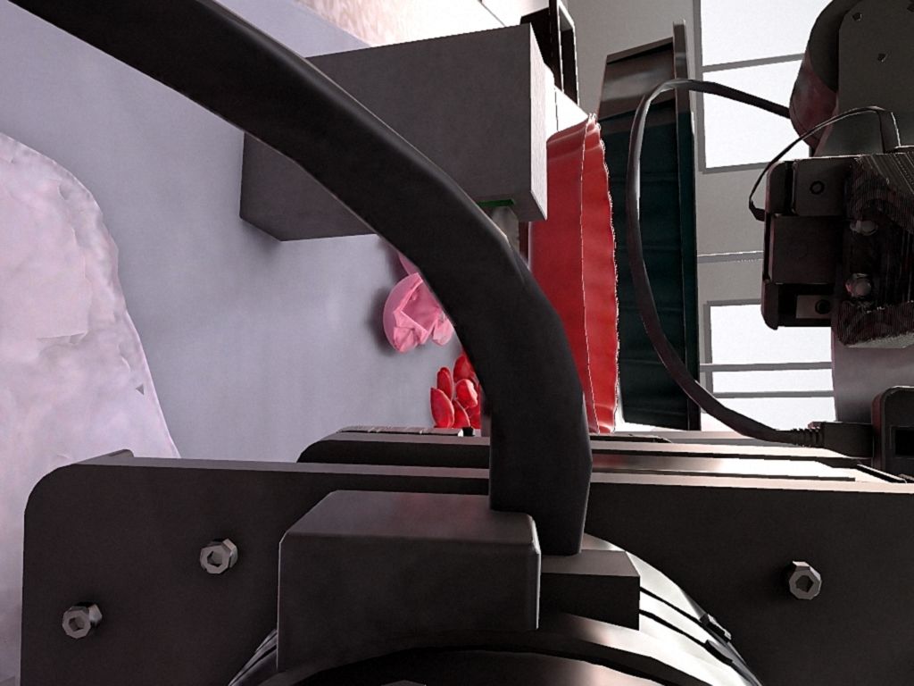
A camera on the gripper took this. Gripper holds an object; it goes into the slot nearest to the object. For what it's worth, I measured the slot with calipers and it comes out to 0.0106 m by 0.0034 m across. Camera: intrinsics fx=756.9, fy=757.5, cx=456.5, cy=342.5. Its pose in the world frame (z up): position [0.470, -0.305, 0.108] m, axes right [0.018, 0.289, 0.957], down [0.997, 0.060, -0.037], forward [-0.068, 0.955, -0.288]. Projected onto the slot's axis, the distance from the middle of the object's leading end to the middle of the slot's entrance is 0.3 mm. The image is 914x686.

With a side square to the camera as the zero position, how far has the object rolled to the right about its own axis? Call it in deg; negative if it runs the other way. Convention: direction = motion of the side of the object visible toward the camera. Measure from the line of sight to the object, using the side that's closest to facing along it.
1
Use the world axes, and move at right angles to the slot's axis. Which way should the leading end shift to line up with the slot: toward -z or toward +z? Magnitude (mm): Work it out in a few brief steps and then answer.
Move to the right ≈ -2.2 mm, along [0.02, 0.24, 0.97]
Move further from the camera ≈ -1.5 mm, along [0.09, 0.97, -0.24]
z: -2.2 × 0.97 + -1.5 × -0.24 = -1.8 mm
Answer: 1.8 mm -z
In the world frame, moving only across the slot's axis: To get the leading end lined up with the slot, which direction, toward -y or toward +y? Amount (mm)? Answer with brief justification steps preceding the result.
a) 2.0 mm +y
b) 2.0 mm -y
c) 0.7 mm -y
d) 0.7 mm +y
Move to the right ≈ -2.2 mm, along [0.02, 0.24, 0.97]
Move further from the camera ≈ -1.5 mm, along [0.09, 0.97, -0.24]
y: -2.2 × 0.24 + -1.5 × 0.97 = -2.0 mm
Answer: b
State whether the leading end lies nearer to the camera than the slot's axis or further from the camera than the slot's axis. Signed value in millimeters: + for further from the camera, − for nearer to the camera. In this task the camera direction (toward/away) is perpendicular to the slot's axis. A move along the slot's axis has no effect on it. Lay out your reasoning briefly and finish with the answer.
Leading end at (500, 206), slot at (490, 203)
Gap along the axis ≈ 0.3 mm
Pushed straight in, it lands at (500, 205)
Its miss has a component of 2.2 px further from the camera
Scale that way ≈ 1.45 px/mm
Offset = 2.2 / 1.45 = 1.5 mm
Answer: 1.5
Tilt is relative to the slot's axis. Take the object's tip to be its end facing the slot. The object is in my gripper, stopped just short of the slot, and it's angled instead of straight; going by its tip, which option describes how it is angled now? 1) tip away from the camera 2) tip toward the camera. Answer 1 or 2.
2
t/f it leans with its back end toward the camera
false
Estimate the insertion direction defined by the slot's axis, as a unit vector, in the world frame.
[-1.00, 0.10, 0.00]
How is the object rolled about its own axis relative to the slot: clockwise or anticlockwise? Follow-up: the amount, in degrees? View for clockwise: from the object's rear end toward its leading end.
13 deg clockwise
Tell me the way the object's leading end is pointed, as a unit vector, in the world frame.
[-1.00, -0.04, 0.03]
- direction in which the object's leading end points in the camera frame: [-0.01, -1.00, 0.02]
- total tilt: 8 deg
